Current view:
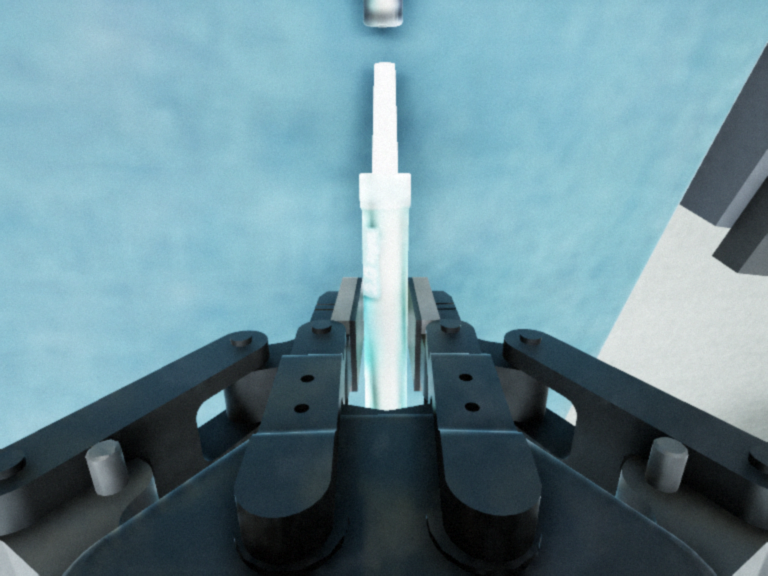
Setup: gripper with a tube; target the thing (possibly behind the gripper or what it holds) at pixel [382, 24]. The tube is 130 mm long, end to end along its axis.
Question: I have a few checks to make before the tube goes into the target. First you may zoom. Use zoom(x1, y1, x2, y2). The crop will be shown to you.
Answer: zoom(270, 0, 480, 210)
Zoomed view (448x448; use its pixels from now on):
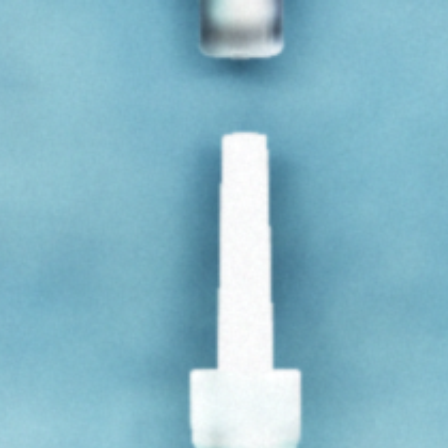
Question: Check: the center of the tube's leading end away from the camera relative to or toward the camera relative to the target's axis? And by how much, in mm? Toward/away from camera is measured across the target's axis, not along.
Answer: Can't tell exactly from this view: probably between 8 mm toward and 2 mm away. I'd look again from closer, or from another side.
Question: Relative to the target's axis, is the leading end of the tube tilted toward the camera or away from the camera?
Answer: Away
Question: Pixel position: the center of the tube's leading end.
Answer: (244, 137)
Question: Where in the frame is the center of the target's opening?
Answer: (240, 53)
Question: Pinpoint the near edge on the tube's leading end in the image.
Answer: (244, 132)
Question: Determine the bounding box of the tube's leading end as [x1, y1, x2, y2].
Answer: [222, 133, 266, 141]
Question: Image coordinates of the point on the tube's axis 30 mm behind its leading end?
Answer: (245, 364)
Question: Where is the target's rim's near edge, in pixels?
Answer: (240, 57)
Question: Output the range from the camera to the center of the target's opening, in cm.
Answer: 14.9 cm
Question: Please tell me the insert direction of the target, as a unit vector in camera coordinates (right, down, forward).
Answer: [0.00, -0.81, -0.58]
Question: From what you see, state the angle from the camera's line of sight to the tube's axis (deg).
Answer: 80 degrees
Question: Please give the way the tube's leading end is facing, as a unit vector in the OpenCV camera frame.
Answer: [0.00, -0.96, -0.27]
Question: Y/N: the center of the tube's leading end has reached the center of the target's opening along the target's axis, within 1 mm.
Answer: No
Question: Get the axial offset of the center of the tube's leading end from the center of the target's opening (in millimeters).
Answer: 10 mm
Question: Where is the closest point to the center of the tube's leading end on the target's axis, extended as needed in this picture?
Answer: (240, 134)
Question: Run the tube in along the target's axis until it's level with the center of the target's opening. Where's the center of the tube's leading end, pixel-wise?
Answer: (244, 55)
